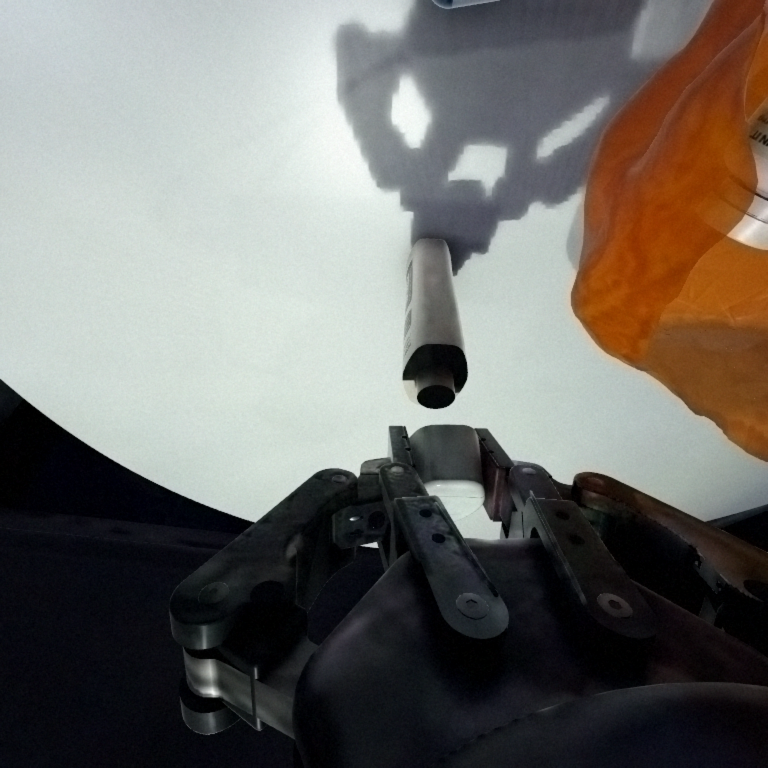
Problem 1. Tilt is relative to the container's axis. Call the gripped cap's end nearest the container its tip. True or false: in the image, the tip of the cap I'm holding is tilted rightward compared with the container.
False

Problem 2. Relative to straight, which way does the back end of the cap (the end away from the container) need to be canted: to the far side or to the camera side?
Camera side

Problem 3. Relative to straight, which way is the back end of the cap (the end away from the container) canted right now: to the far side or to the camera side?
Far side

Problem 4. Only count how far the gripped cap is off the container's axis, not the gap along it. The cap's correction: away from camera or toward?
Away from the camera.

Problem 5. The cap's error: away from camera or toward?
Toward the camera.

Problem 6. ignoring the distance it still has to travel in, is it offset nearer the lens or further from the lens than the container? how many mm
nearer the lens, 2.6 mm
